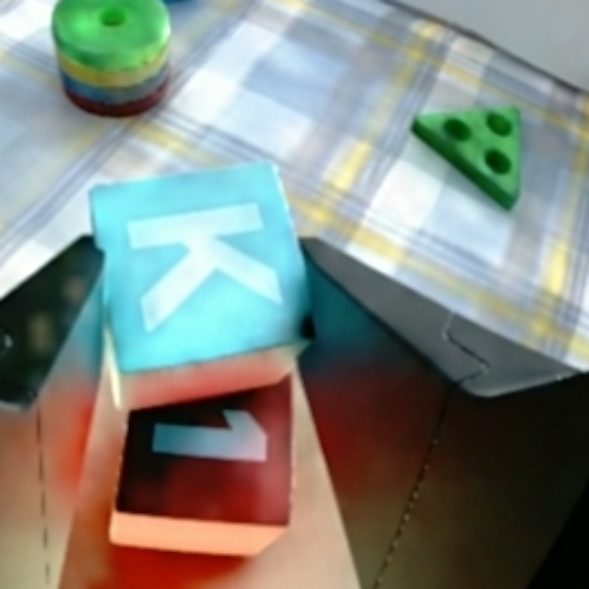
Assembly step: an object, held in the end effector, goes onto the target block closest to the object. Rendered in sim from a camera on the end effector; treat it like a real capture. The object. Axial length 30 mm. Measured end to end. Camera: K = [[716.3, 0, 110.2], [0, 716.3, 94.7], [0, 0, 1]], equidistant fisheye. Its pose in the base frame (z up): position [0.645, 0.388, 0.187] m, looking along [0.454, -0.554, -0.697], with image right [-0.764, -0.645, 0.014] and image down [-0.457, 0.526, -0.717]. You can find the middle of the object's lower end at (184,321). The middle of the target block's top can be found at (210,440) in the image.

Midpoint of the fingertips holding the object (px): (186,267)
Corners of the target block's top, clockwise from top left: (133,356), (295,370), (293,527), (112,513)
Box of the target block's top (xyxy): [112, 356, 295, 527]
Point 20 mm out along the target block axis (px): (228,399)
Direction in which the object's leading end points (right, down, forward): [0.00, 0.57, 0.82]
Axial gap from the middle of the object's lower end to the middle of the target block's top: 0.0040 m
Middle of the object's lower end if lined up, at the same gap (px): (213,433)
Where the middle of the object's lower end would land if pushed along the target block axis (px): (182,331)
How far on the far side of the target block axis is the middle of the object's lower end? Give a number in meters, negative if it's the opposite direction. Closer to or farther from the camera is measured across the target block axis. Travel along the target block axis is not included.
0.0193
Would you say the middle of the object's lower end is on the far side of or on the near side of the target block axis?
Far side
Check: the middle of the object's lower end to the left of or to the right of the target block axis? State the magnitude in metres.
Left, 0.0104 m
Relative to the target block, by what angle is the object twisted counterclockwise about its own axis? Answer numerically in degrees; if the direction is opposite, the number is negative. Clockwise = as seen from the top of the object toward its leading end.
16
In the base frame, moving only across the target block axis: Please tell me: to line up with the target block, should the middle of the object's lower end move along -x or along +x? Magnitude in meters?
-x, 0.0168 m
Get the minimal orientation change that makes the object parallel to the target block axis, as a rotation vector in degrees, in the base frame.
[9, 6, 0]
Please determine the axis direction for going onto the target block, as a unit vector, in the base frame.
[0.00, 0.00, -1.00]
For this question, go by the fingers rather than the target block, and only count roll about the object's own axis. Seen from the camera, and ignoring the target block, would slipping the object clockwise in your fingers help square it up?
Yes
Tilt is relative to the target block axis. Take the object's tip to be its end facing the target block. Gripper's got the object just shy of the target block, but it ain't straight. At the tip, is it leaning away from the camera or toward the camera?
Away
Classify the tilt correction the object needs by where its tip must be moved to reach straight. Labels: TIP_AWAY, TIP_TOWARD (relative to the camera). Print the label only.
TIP_TOWARD
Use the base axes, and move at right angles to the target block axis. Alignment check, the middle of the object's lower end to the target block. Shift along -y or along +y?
+y
